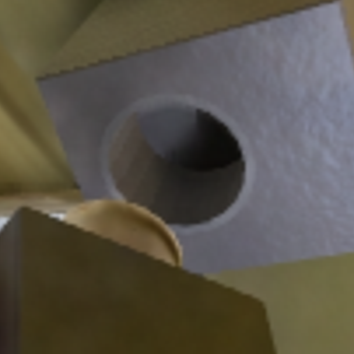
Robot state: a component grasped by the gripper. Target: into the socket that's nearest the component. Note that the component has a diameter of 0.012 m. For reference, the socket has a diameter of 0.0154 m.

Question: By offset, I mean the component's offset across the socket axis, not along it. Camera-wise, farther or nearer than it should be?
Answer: Nearer

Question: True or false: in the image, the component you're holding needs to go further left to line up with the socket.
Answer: False

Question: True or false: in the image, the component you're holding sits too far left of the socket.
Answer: True

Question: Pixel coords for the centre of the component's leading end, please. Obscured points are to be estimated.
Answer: (117, 253)

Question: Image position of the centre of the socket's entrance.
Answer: (175, 166)

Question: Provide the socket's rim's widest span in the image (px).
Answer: 138

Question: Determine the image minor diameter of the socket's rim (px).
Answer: 120

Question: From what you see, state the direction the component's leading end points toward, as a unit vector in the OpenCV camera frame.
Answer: [0.28, -0.59, 0.76]

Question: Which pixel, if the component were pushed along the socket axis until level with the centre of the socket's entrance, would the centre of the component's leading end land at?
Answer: (167, 146)

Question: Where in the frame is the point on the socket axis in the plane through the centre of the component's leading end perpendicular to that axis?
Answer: (127, 275)
